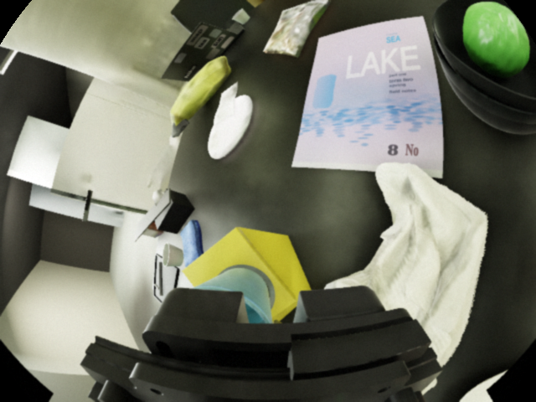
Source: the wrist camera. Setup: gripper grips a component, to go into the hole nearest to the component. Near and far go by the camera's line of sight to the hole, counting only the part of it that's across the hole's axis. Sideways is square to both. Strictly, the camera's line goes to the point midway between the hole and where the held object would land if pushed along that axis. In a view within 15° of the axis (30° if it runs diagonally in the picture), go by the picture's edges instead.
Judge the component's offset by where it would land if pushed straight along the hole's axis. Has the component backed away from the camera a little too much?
No

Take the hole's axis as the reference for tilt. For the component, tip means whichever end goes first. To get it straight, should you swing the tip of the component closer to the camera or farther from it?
farther
